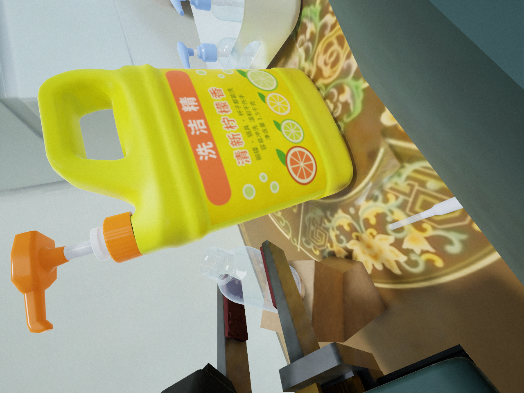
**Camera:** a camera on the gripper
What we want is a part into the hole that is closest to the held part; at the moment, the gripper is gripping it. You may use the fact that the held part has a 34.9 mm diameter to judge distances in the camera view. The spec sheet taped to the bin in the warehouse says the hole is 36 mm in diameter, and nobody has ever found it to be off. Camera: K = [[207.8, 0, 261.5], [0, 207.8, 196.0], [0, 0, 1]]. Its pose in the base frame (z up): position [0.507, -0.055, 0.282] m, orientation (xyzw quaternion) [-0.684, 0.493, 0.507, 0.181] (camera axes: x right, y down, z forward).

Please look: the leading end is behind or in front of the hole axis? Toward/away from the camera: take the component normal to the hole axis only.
in front

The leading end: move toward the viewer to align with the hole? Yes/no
no

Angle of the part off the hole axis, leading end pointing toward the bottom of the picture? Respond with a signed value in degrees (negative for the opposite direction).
+3.1

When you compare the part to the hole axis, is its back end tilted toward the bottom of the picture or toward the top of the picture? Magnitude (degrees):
up, 3.1°

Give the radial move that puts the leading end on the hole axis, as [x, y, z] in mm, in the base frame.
[-8.0, 12.0, 6.1]

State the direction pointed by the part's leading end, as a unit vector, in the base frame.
[-0.72, -0.09, -0.69]

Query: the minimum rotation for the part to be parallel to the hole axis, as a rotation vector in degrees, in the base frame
[1, -3, 0]

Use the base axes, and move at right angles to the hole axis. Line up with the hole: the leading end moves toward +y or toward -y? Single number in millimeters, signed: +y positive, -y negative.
+12.0
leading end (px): (283, 288)
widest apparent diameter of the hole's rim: 44 px
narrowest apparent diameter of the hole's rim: 32 px
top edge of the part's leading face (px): (288, 266)
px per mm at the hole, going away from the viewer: 0.9
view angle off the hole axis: 37.3°
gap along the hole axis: 26.2 mm
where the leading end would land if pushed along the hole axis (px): (302, 293)
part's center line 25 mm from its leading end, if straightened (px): (261, 282)
